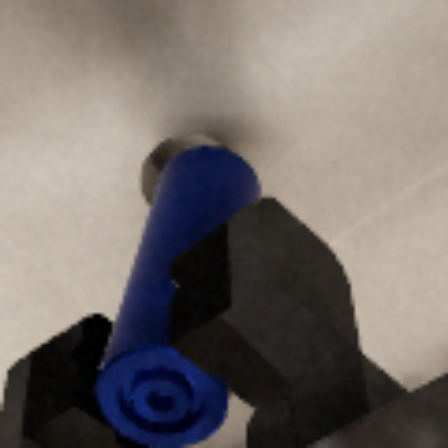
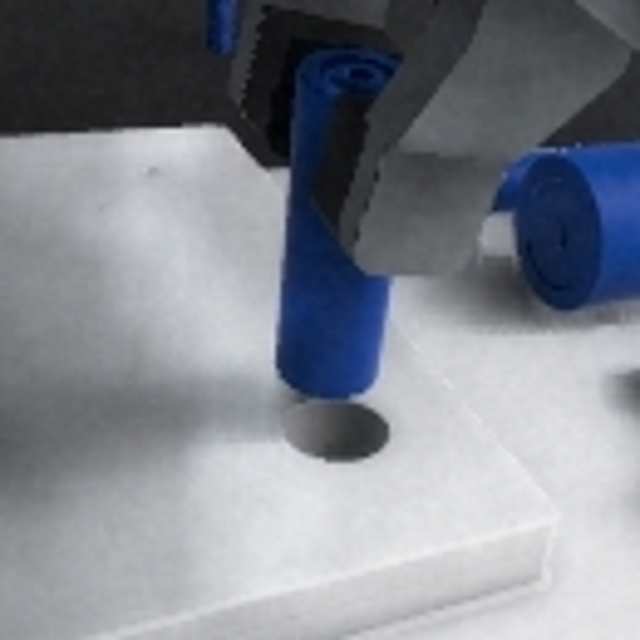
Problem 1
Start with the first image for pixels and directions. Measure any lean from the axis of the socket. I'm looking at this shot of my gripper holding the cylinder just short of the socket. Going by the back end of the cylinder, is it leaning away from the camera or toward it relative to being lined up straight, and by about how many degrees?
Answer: Away from the camera, 3°
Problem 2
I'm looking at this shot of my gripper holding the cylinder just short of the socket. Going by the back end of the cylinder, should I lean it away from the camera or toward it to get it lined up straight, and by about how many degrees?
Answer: Toward the camera, 3°
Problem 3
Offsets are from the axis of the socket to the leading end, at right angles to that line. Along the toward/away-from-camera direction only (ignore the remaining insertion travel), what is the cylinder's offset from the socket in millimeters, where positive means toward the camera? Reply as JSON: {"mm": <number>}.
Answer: {"mm": 3}
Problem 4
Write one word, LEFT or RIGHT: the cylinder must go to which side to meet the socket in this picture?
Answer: LEFT
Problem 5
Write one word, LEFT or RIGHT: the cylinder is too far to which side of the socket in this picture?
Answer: RIGHT
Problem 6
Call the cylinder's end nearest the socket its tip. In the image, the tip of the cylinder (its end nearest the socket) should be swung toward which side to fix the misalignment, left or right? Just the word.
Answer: left
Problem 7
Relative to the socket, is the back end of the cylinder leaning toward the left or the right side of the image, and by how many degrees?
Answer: Toward the left side, 5 degrees
